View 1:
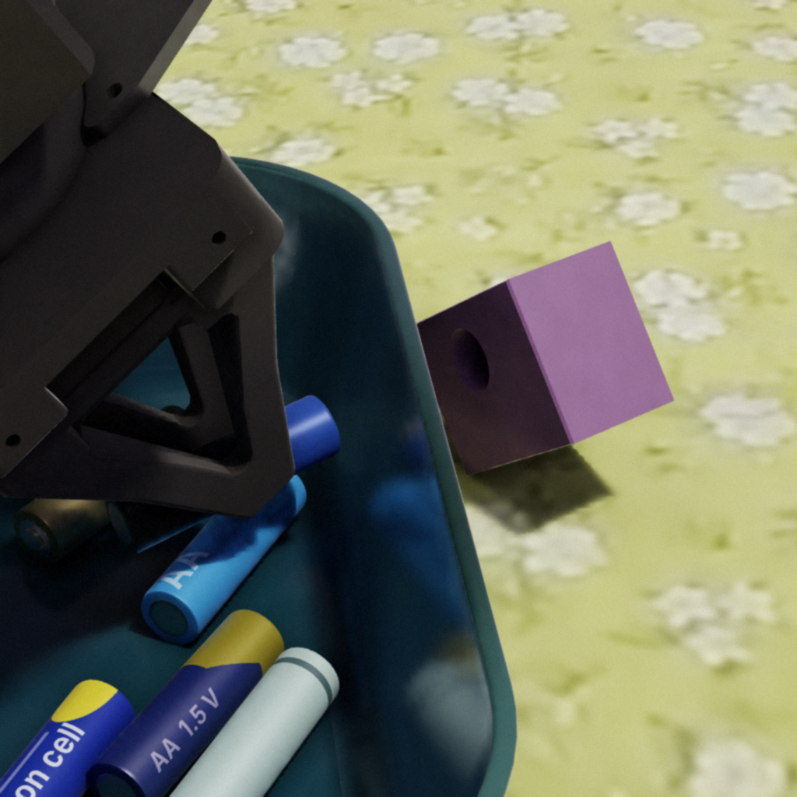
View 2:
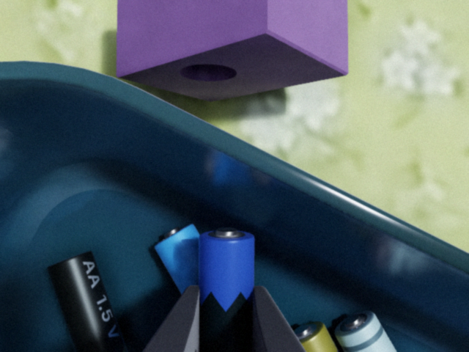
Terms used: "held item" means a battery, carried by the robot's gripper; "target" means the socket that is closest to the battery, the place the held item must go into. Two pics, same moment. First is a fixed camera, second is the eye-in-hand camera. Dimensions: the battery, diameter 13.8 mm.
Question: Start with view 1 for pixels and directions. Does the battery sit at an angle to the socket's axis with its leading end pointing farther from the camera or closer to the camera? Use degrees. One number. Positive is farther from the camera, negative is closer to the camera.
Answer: -4
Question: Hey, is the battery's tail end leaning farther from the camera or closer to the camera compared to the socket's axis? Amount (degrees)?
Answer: 4° farther
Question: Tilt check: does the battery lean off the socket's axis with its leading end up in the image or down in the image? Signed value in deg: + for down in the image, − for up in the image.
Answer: -4
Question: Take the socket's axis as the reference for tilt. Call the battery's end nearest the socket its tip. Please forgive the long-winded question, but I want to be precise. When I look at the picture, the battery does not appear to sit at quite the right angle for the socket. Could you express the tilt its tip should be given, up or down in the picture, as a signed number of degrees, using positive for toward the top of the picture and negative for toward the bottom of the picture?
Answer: -4°
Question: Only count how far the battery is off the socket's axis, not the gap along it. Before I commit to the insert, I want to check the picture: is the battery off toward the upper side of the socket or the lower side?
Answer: It's off toward the lower side in the picture.
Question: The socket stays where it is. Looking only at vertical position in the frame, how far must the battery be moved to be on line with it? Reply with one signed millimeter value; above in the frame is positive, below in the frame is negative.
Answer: +1 mm
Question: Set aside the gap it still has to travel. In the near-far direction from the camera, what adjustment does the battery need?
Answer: Move it farther from the camera.
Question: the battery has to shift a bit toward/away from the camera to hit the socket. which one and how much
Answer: away, 6 mm
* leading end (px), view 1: x=329, y=421
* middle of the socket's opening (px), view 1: x=469, y=360
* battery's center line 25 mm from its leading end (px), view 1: x=228, y=470
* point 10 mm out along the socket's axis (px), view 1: x=432, y=374
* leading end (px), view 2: x=226, y=228
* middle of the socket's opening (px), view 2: x=208, y=73
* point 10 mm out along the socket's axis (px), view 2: x=207, y=111
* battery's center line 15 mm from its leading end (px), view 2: x=226, y=288
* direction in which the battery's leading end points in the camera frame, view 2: [0.01, -1.00, -0.05]
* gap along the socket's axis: 40 mm
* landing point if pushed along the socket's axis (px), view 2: x=227, y=70
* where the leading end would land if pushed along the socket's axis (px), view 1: x=482, y=360
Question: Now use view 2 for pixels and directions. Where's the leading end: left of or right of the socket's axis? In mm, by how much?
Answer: 5 mm right
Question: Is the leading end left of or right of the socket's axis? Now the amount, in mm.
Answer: 5 mm right
